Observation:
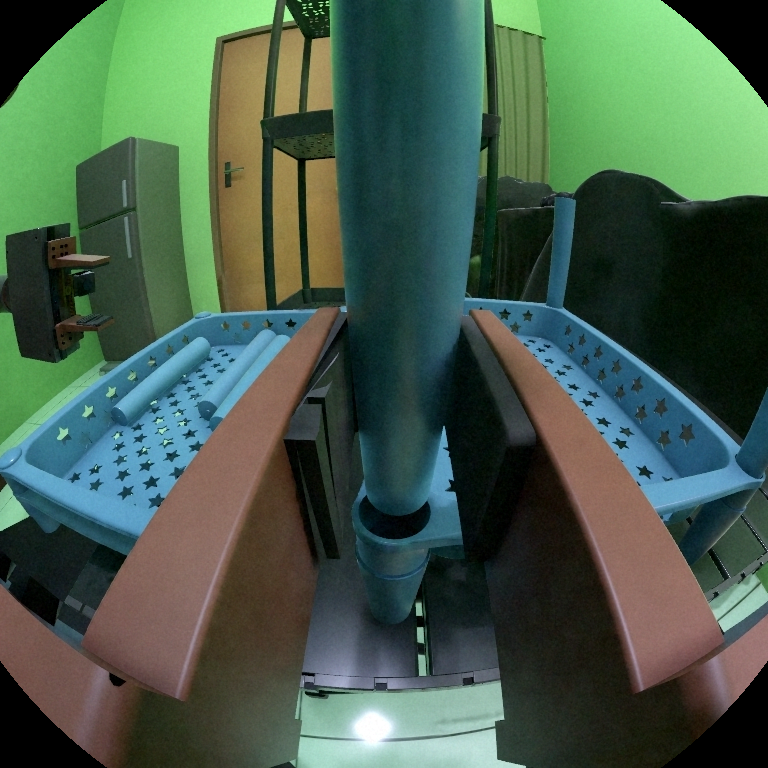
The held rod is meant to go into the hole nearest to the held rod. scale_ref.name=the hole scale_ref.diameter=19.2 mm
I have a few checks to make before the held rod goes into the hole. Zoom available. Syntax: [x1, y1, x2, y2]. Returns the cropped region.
[270, 280, 600, 610]
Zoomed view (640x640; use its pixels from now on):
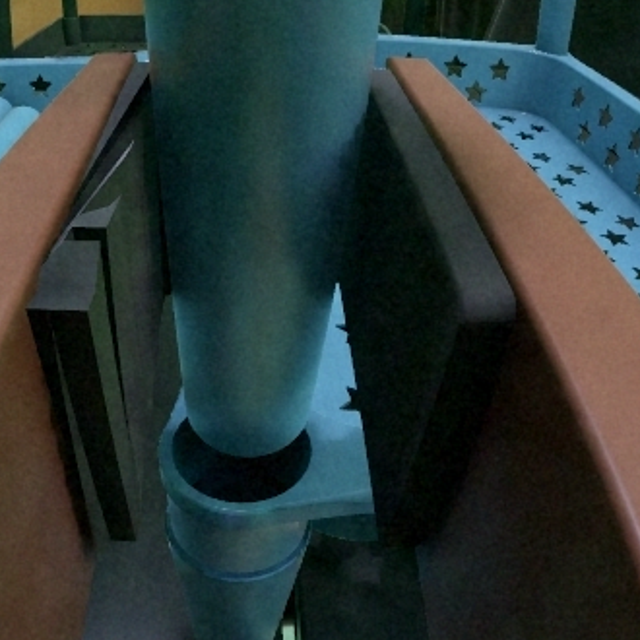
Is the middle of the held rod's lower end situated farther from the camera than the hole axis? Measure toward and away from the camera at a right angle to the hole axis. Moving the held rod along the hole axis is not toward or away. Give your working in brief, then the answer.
Bottom at [247, 407], hole at [241, 446]
Gap along the axis ≈ 2.7 mm
Pushed straight in, it lands at [247, 420]
Its miss has a component of 26.2 px farther from the camera
Scale that way ≈ 5.16 px/mm
Offset = 26.2 / 5.16 = 5.1 mm
Answer: yes
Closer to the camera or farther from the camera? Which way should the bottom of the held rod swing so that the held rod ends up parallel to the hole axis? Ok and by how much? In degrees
11 degrees closer
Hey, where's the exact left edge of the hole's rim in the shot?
[171, 442]
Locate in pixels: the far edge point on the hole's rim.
[243, 397]
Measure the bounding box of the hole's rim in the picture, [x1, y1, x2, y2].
[172, 397, 311, 501]
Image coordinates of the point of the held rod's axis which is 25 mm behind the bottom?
[253, 287]
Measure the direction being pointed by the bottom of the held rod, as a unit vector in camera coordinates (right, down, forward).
[0.01, 0.78, 0.62]
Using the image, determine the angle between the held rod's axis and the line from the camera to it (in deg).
33
